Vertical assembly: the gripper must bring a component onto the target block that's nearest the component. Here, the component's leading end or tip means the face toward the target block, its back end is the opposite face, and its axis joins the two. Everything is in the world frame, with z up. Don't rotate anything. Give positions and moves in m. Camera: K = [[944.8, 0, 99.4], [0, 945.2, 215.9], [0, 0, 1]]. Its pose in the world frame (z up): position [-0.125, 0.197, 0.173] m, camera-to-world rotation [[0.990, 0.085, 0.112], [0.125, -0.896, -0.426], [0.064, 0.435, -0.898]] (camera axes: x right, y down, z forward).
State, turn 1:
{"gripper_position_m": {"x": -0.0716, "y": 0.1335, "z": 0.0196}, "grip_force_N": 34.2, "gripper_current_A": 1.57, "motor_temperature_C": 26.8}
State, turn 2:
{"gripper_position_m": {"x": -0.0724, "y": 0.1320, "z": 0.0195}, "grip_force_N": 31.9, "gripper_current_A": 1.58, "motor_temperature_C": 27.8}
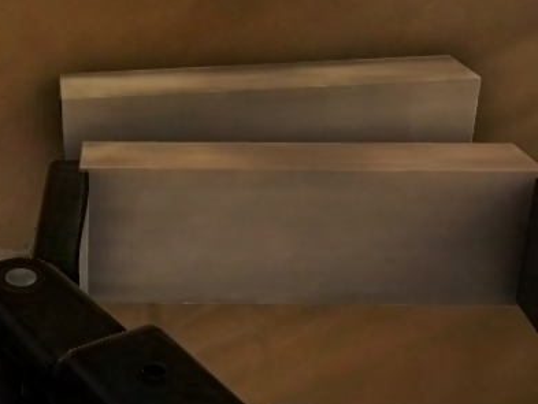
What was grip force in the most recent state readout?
31.9 N

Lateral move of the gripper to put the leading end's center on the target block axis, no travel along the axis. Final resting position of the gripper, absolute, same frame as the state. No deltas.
{"x": -0.0765, "y": 0.1396, "z": 0.0195}
